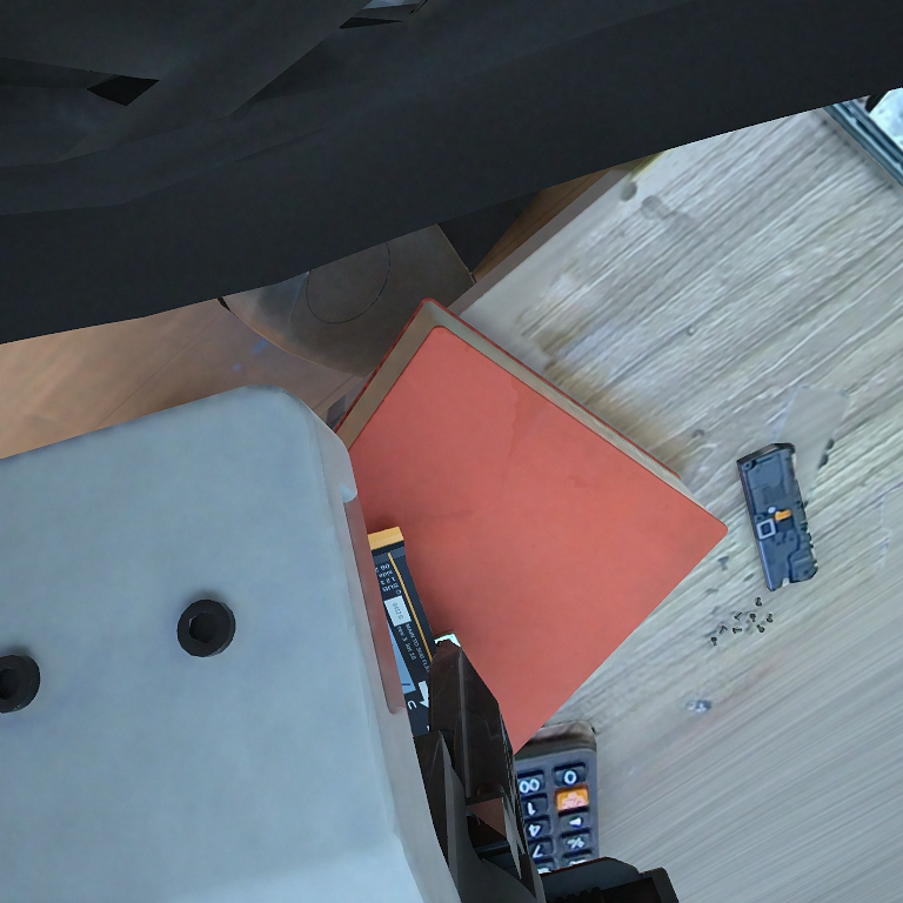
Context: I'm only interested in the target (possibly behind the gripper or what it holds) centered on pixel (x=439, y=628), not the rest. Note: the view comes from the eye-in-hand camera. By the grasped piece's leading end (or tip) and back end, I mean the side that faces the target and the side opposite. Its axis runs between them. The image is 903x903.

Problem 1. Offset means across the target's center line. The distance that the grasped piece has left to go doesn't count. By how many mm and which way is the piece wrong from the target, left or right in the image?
10.2 mm left
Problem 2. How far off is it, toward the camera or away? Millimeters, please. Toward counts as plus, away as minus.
+0.9 mm
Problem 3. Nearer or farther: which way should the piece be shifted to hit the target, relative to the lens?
Farther
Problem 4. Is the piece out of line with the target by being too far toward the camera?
Yes
